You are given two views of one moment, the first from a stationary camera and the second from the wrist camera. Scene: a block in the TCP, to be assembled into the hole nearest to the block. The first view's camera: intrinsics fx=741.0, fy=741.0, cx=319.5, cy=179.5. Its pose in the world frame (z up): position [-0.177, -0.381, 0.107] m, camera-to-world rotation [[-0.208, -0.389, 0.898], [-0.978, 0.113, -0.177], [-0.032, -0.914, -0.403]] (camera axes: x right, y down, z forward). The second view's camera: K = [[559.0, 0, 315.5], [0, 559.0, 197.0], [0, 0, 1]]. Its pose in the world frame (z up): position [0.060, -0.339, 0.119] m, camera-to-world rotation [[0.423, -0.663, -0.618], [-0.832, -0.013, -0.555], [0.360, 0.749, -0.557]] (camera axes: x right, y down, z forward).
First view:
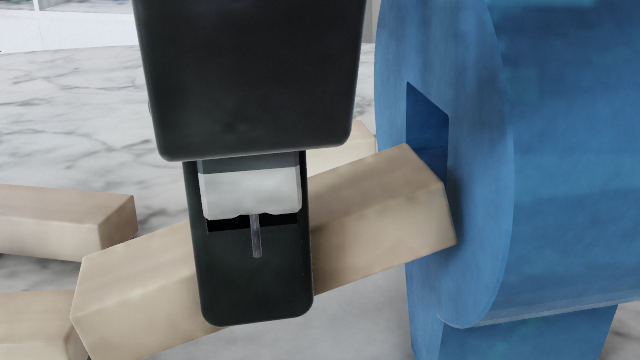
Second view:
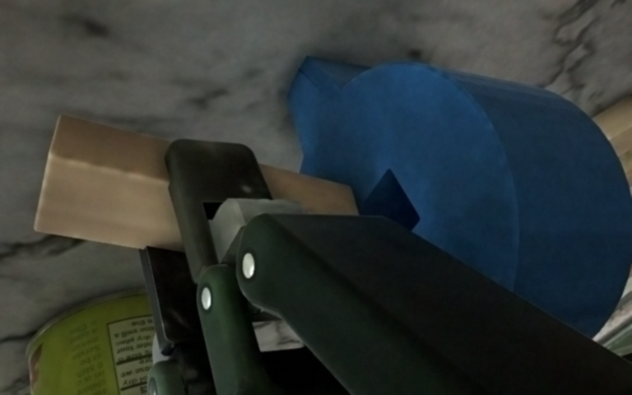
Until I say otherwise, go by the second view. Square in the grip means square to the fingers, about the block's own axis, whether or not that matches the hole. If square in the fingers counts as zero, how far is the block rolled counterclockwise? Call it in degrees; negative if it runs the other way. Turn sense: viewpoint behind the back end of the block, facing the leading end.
2
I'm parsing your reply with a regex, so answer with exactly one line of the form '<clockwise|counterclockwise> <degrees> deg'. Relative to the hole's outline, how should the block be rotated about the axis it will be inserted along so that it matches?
clockwise 2 deg
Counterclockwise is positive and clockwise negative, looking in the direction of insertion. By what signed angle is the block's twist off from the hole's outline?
+2°
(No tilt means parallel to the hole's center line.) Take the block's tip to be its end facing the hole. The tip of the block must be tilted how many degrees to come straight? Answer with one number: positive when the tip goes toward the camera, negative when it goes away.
-8°
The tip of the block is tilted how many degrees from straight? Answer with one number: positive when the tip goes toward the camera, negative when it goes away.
+8°
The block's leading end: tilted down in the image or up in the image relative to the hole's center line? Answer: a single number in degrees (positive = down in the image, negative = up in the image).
12
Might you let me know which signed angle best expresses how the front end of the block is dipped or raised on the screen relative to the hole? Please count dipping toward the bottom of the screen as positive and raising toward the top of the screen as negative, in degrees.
+12°
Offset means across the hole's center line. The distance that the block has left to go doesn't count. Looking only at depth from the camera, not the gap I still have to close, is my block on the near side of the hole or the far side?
It's on the far side.
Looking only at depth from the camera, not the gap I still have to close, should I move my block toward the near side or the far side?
Toward the near side.
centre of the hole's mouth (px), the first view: [425, 134]
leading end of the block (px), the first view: [431, 190]
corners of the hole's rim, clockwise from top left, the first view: [406, 80], [449, 116], [446, 194], [405, 149]
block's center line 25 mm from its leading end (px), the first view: [320, 230]
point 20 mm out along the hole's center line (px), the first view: [338, 143]
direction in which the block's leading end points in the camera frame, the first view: [0.94, -0.33, 0.06]
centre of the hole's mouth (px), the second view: [377, 227]
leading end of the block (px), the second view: [336, 233]
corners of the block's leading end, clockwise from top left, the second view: [351, 185], [363, 223], [321, 280], [314, 241]
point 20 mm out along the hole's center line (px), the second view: [314, 228]
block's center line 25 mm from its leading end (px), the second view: [253, 216]
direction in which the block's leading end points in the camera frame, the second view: [0.89, 0.21, 0.40]
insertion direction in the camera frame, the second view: [0.83, 0.01, 0.55]
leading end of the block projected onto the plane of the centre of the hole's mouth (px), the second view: [344, 233]
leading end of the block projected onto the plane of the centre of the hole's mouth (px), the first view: [443, 188]
